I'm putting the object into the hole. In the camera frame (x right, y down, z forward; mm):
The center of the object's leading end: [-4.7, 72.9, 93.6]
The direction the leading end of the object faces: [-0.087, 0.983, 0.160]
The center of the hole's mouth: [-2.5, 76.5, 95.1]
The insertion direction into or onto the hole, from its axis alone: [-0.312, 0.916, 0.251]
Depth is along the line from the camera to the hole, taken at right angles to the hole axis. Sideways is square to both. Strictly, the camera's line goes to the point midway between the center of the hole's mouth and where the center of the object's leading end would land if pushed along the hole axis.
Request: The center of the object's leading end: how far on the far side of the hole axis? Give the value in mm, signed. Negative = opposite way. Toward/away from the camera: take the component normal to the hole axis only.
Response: -2

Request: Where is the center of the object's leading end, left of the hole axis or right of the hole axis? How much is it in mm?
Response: left, 3 mm

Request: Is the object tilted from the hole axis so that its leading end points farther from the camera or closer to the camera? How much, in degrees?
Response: closer, 1.1 deg

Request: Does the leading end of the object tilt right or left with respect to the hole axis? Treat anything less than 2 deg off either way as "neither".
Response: right
